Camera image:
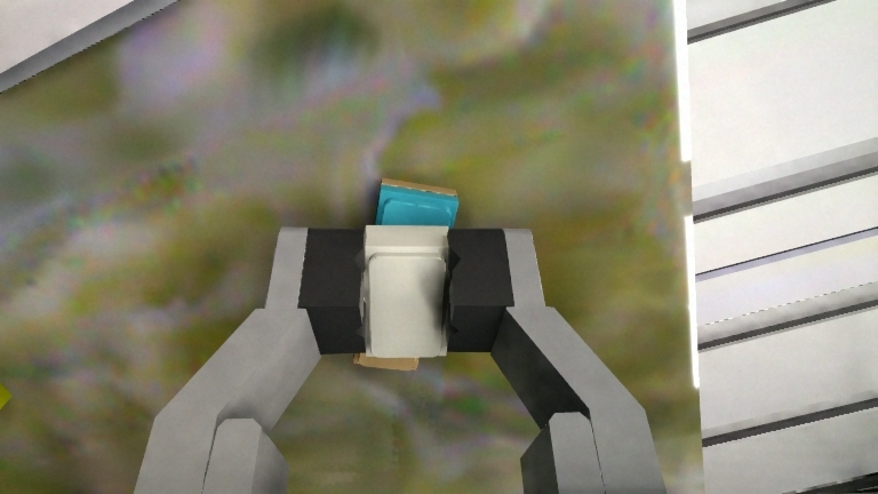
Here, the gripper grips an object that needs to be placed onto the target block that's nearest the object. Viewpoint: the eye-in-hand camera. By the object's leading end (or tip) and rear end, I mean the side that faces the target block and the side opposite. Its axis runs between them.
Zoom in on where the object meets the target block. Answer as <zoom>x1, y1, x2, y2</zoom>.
<zoom>310, 160, 520, 370</zoom>
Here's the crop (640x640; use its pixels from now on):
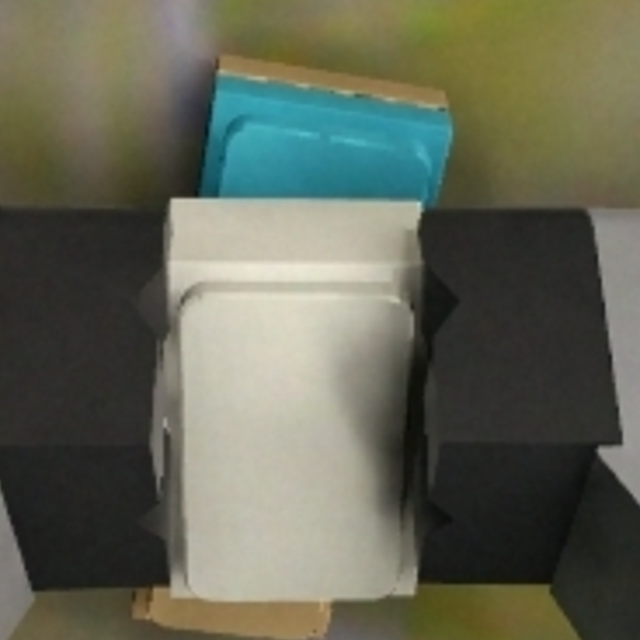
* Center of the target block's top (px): [294, 332]
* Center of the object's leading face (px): [294, 362]
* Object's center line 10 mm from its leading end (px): [294, 443]
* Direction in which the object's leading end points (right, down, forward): [-0.06, -0.43, 0.90]
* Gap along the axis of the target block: 0.38 cm
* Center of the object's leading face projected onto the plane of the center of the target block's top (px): [293, 332]
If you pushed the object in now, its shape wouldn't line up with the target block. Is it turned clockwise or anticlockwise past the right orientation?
It's turned anticlockwise past it.
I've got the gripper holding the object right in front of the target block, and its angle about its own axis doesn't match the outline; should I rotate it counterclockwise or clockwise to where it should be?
Rotate it 9° clockwise.
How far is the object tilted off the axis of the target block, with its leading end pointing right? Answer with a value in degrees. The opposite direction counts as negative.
0
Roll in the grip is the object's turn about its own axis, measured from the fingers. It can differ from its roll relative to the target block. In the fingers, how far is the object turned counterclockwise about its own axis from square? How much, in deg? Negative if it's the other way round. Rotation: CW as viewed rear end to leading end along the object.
0
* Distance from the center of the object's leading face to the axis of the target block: 0.01 cm
